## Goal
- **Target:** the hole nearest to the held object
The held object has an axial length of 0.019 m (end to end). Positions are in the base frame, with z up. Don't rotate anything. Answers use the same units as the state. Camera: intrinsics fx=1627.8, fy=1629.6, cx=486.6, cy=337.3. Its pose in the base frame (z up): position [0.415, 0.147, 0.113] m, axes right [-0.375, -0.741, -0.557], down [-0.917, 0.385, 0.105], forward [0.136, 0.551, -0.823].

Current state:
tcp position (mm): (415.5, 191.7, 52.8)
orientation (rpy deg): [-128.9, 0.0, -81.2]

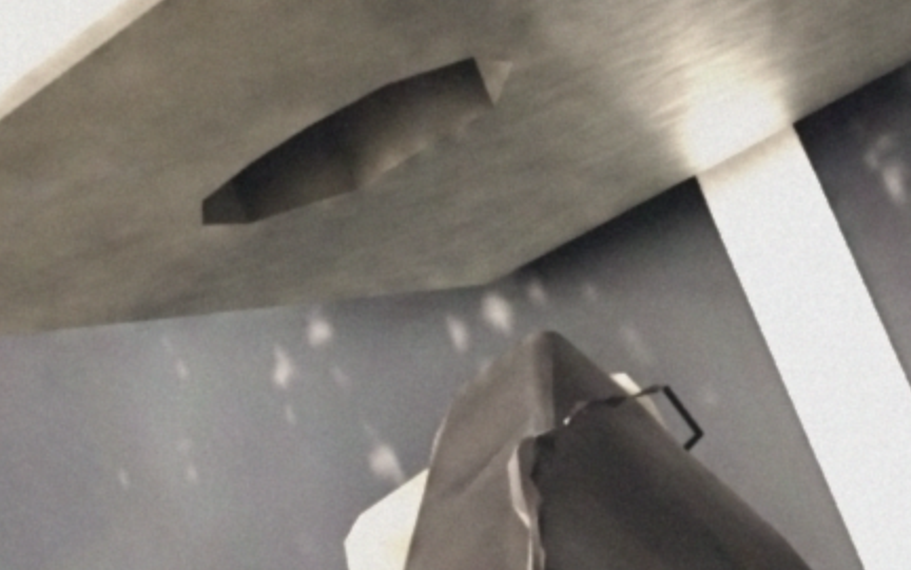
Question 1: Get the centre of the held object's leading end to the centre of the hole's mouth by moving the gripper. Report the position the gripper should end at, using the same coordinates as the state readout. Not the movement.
(431.5, 191.6, 52.8)

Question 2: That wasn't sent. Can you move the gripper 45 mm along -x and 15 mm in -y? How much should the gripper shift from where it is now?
(-45.0, -15.0, 0.0)
